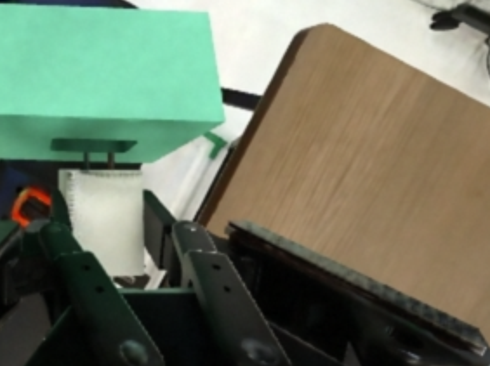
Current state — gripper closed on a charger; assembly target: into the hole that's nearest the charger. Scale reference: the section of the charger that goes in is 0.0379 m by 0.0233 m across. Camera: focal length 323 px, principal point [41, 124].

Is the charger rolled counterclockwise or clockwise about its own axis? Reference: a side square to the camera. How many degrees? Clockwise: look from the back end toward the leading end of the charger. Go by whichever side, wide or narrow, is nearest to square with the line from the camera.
18° clockwise
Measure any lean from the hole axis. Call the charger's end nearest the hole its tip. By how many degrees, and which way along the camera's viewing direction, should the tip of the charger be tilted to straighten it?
11° away from the camera
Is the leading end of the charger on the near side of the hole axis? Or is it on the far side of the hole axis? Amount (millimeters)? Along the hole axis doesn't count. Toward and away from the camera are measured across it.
Can't tell exactly from this view: probably between 11.0 mm to the near side and 5.0 mm to the far side. A closer look or another angle would help.
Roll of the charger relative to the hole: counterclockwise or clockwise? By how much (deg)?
7° clockwise
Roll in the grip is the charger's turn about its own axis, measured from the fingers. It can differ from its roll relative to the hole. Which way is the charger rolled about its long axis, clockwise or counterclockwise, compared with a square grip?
clockwise
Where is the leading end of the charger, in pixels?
[98, 152]
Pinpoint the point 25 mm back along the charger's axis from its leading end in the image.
[99, 202]
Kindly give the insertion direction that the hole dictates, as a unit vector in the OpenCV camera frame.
[0.03, -0.95, 0.31]
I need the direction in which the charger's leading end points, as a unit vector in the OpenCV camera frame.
[0.01, -0.99, 0.13]
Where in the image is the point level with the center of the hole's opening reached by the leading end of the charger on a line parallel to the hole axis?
[98, 145]
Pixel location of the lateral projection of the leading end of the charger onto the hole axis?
[91, 153]
